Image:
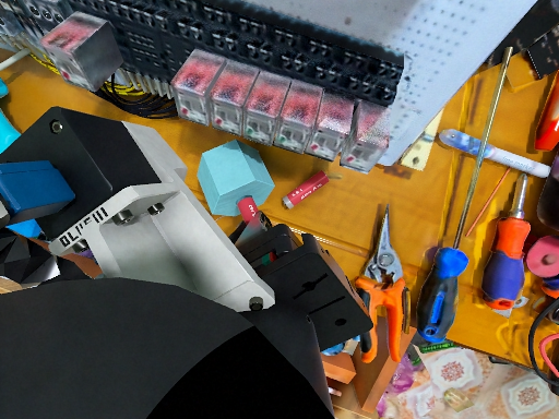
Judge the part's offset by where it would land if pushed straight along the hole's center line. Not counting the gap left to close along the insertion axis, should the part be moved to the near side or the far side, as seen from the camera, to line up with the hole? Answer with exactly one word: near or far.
far
